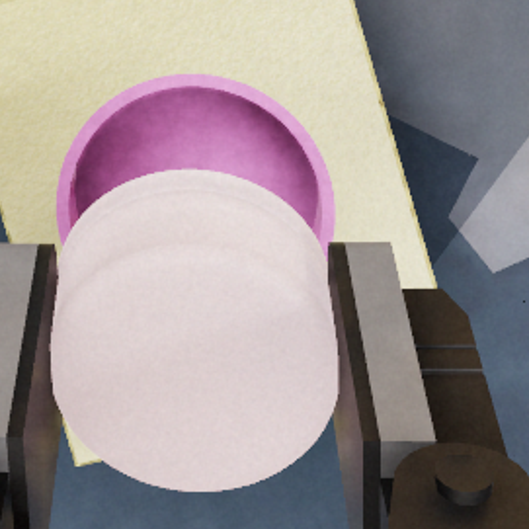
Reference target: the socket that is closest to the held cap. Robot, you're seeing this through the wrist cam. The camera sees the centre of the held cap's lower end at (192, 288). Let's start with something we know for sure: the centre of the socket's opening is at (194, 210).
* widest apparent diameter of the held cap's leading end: 275 px
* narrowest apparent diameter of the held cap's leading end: 232 px
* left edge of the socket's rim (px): (68, 201)
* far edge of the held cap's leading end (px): (185, 402)
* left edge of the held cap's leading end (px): (56, 279)
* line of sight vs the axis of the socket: 15 degrees
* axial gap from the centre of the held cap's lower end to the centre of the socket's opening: 0.0345 m
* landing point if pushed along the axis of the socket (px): (195, 208)
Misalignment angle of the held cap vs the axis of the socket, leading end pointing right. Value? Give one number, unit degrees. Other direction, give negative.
-2
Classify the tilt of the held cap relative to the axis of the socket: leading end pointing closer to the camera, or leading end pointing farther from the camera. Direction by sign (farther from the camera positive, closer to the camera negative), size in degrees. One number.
-16
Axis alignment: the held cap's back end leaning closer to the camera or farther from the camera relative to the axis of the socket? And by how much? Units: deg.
farther, 16 degrees
